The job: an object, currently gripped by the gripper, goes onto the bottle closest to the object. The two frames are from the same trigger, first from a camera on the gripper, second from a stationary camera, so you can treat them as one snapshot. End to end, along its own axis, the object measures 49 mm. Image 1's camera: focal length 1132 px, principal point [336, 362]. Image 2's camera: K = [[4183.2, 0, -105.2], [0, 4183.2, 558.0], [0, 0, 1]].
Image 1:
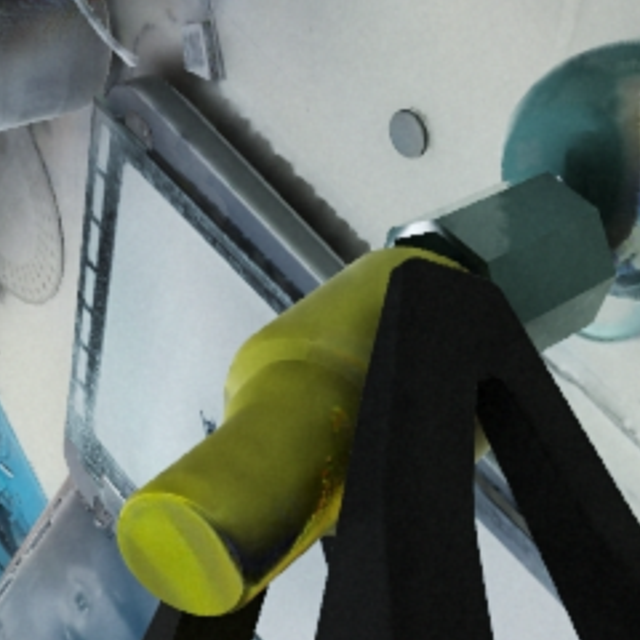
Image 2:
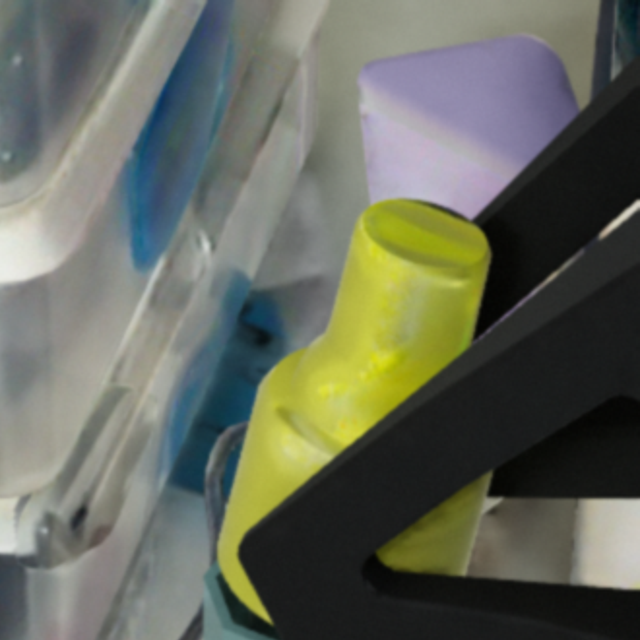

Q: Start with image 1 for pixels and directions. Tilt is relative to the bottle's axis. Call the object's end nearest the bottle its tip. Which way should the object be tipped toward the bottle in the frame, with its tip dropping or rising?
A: dropping
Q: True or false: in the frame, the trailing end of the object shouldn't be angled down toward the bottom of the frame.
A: True
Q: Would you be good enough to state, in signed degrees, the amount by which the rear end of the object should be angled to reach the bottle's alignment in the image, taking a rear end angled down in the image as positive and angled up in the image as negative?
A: -8°
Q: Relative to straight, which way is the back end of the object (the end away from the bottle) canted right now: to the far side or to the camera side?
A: Camera side
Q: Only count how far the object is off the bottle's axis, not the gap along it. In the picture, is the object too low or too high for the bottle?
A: It's too low in the picture.
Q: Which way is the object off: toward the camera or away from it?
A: Away from the camera, 1 mm.
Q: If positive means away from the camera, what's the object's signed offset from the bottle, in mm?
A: +1 mm
